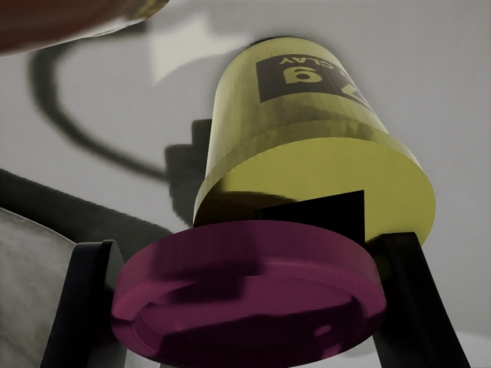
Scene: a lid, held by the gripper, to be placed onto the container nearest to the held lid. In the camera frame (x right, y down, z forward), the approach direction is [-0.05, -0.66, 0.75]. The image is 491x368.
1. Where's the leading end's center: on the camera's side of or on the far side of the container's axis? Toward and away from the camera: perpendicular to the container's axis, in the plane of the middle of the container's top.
Far side

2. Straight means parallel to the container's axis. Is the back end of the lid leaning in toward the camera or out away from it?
away

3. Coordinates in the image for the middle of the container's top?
[313, 236]

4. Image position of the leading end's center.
[247, 294]

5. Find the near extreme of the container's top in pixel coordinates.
[308, 138]

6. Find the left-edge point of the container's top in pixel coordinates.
[194, 251]

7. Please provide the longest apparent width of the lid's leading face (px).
262 px

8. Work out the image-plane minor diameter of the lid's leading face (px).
120 px

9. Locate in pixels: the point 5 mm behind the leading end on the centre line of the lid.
[249, 319]

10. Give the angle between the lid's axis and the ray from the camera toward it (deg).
64°

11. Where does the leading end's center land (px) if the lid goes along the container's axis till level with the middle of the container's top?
[246, 274]

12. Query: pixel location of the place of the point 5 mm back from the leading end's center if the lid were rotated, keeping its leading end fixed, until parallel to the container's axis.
[249, 317]

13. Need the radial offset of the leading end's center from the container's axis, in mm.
16.8 mm

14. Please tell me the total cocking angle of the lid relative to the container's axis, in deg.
8°
